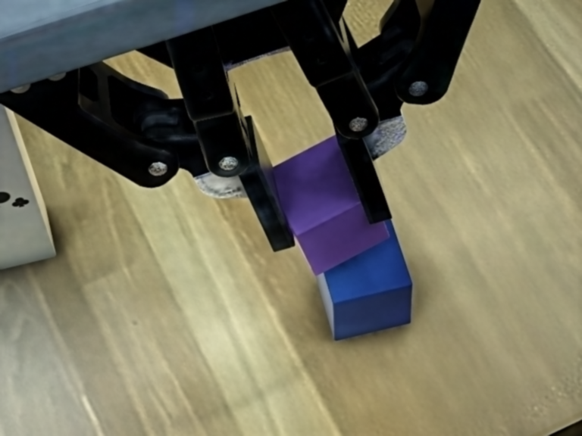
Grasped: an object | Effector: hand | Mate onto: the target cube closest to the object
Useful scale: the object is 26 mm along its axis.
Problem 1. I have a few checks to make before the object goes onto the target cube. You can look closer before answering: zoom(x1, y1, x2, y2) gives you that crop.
zoom(180, 130, 430, 380)
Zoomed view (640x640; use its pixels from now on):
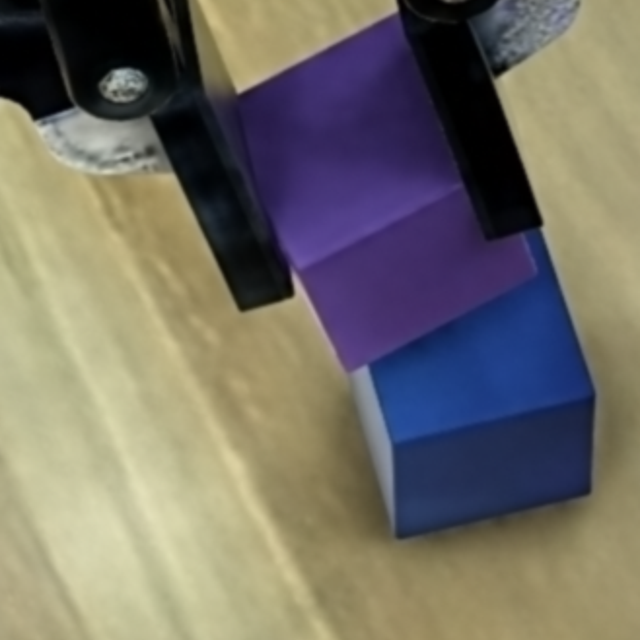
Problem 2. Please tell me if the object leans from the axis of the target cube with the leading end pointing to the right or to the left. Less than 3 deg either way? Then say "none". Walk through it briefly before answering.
Leading end at [398, 246]
20 mm back along its center line: [361, 161]
If it were straight, that would be at [395, 154]
The difference has a component of 34.3 px to the left
At about 8.73 px/mm, that's 34.3 / 8.73 = 3.9 mm
Its upper end leans asin(3.9 / 20) = 11° that way, so its leading end points to the right
Final answer: right
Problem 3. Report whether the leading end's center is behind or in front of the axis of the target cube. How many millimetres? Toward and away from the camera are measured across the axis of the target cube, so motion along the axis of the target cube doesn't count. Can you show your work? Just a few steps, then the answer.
Leading end at [398, 246], target cube at [467, 331]
Gap along the axis ≈ 14.0 mm
Pushed straight on, it lands at [401, 306]
Its miss has a component of 26.2 px away from the viewer
Scale that way ≈ 7.04 px/mm
Offset = 26.2 / 7.04 = 3.7 mm
Final answer: behind, 3.7 mm
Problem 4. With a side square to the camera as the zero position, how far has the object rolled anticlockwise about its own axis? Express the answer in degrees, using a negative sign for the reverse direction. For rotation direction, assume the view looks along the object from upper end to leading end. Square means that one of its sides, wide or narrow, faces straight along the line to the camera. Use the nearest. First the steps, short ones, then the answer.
Across its leading end, its midline runs from [303, 296] to [493, 197]
Square to the camera, that would run from [300, 289] to [497, 203]
So it's rolled about 5° anticlockwise
Final answer: 5
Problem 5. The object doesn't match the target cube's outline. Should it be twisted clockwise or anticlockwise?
clockwise
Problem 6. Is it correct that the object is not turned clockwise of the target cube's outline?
Yes
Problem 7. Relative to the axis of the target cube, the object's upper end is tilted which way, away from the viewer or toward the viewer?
toward
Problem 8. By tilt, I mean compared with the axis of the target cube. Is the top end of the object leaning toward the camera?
Yes
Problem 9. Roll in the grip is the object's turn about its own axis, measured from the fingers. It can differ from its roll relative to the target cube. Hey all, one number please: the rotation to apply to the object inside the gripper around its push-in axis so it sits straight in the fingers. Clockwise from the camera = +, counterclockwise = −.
13°
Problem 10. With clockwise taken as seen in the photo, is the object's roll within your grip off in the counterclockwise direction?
Yes
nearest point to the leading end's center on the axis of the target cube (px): [466, 271]
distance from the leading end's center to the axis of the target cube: 8.8 mm
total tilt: 11 deg
